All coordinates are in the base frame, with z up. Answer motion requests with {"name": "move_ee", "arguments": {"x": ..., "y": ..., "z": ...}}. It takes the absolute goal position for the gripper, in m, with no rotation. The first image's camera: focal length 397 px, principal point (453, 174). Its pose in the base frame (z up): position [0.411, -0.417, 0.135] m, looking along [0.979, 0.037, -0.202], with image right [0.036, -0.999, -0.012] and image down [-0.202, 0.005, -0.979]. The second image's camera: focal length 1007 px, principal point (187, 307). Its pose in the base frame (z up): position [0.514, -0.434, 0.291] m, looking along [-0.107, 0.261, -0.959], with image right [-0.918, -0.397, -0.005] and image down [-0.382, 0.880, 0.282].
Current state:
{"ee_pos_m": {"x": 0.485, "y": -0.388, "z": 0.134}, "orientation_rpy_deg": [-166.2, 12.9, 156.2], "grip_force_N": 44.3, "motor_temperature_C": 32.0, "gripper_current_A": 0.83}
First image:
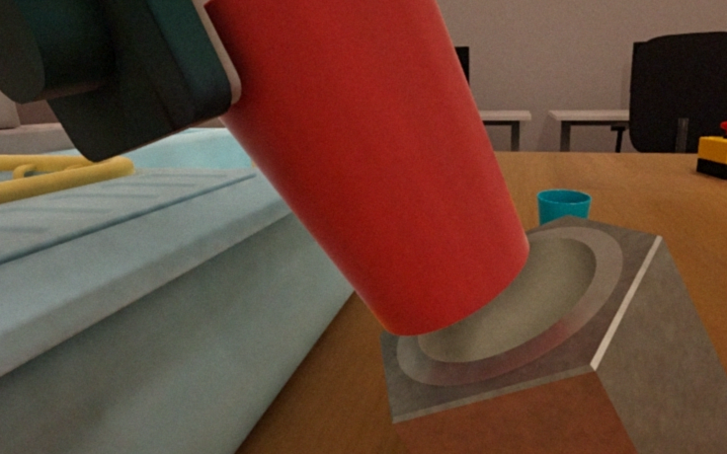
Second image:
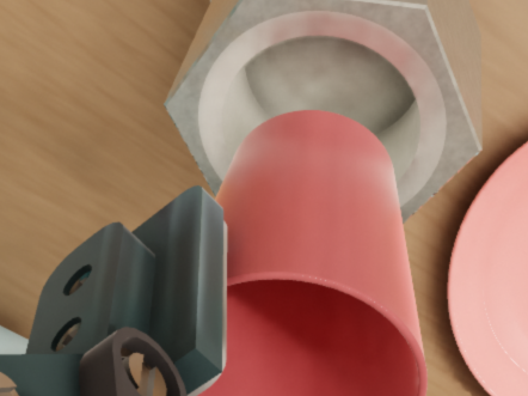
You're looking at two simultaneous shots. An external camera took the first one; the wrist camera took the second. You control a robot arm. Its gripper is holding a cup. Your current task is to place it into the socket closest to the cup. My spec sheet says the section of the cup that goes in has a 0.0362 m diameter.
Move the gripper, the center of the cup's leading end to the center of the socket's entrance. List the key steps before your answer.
Now at {"x": 0.485, "y": -0.388, "z": 0.134}
Move by {"x": 0.002, "y": -0.009, "z": -0.004}
x: 0.485 + 0.002 = 0.487
y: -0.388 - 0.009 = -0.397
z: 0.134 - 0.004 = 0.130
Final answer: {"name": "move_ee", "arguments": {"x": 0.487, "y": -0.397, "z": 0.130}}
